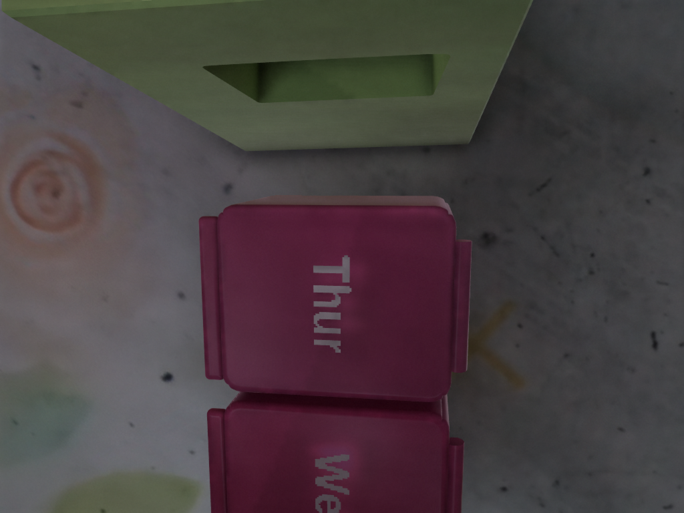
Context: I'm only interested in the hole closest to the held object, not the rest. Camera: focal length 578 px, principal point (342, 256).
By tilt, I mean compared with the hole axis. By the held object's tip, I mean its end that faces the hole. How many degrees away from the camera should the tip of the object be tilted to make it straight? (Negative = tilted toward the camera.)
9°
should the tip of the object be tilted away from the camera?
yes
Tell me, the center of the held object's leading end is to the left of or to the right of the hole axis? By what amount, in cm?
0.15 cm right
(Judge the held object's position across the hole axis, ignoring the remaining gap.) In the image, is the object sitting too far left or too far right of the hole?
Right
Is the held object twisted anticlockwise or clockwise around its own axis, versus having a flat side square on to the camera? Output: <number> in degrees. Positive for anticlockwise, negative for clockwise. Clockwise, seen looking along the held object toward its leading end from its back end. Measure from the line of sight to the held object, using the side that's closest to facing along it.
8
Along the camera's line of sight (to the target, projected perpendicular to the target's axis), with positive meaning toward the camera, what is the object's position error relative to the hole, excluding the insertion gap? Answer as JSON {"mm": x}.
{"mm": 11.9}
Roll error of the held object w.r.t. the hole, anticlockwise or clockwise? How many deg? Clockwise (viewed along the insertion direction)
1° anticlockwise
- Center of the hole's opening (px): (333, 81)
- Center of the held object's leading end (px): (343, 199)
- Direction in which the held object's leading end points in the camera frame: [0.00, -0.99, -0.16]
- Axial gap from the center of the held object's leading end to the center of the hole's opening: 2.15 cm
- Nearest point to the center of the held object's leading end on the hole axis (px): (334, 205)
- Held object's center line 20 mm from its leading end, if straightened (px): (344, 329)
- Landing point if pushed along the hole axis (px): (342, 58)
